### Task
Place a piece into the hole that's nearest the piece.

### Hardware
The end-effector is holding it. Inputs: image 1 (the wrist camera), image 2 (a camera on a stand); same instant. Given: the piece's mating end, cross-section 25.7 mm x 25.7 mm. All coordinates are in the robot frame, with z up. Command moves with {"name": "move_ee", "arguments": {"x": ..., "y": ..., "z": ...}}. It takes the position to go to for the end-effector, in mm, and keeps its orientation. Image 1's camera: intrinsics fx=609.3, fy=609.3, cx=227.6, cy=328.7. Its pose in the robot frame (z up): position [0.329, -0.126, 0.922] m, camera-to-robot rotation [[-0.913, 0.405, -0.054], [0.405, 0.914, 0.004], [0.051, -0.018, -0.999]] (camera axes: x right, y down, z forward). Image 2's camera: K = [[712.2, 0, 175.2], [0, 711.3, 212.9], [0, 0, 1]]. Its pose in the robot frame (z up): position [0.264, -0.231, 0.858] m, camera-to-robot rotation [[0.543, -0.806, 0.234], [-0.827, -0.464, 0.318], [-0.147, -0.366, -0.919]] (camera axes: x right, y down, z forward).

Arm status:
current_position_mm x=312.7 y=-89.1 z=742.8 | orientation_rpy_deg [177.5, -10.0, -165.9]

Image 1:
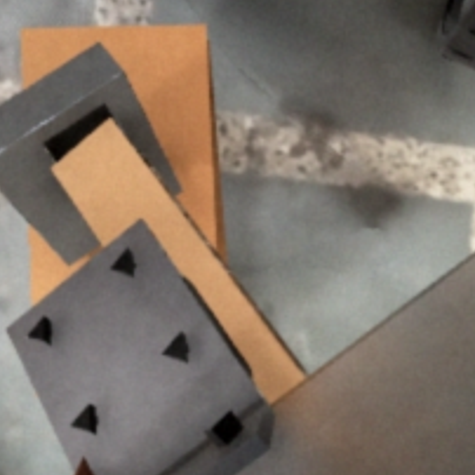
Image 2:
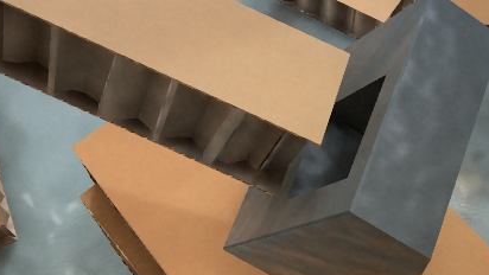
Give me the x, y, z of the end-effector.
x=312.7 y=-89.1 z=742.8
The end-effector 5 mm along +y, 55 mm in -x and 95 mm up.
{"name": "move_ee", "arguments": {"x": 257.7, "y": -84.1, "z": 837.8}}
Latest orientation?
[177.5, -10.0, -165.9]
